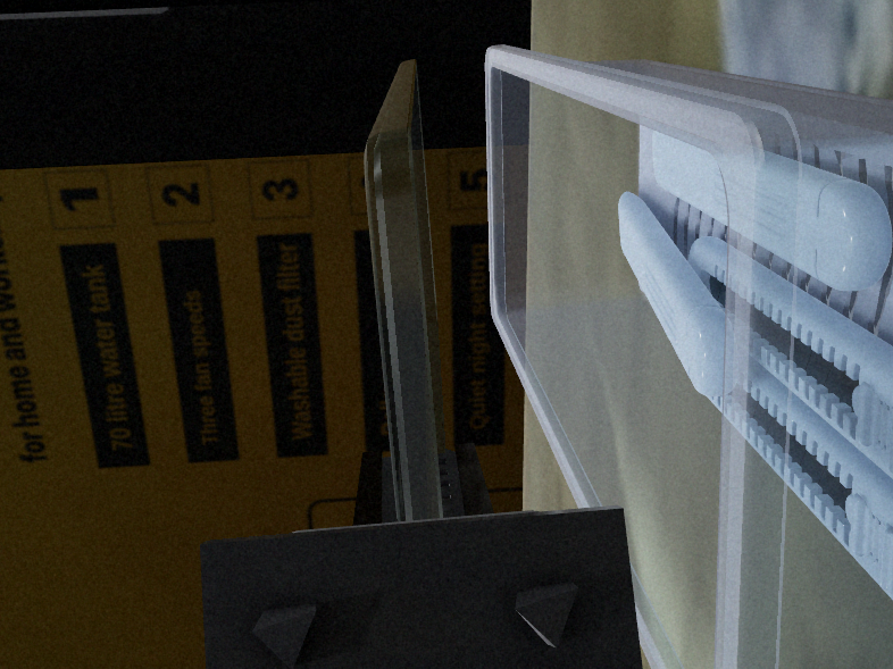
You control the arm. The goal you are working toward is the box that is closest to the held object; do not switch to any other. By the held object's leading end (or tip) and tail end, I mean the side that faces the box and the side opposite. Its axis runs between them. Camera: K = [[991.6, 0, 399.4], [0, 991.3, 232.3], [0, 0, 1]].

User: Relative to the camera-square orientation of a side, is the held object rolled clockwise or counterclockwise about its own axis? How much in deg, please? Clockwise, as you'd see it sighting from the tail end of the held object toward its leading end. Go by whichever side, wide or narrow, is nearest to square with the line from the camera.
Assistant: 15° clockwise
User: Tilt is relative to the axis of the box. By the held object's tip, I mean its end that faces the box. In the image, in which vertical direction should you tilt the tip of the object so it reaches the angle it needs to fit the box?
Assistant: Down
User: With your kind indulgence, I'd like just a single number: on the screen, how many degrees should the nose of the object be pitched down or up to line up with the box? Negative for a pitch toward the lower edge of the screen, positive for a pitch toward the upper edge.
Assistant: -2°
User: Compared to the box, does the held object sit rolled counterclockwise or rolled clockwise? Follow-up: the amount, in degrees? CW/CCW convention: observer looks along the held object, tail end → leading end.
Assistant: 1° counterclockwise
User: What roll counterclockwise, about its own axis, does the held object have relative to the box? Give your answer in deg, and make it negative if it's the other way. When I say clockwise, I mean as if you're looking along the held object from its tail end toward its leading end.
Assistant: 1
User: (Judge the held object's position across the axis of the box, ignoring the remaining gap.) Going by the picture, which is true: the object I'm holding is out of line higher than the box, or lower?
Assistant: higher
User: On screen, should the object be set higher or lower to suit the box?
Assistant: lower
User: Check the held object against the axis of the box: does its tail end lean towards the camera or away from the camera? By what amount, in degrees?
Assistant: 4° away
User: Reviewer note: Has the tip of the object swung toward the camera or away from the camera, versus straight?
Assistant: The tip has swung 4° toward the camera.
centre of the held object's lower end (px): (431, 273)
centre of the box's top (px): (551, 270)
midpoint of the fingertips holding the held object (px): (421, 481)
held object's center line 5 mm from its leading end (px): (414, 275)
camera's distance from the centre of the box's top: 29.7 cm
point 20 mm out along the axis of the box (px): (484, 273)
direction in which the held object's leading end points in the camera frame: [1.00, -0.08, -0.04]
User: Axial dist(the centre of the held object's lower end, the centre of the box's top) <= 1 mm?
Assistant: no
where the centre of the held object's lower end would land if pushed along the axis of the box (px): (551, 267)
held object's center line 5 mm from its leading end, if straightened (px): (414, 274)
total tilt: 5°
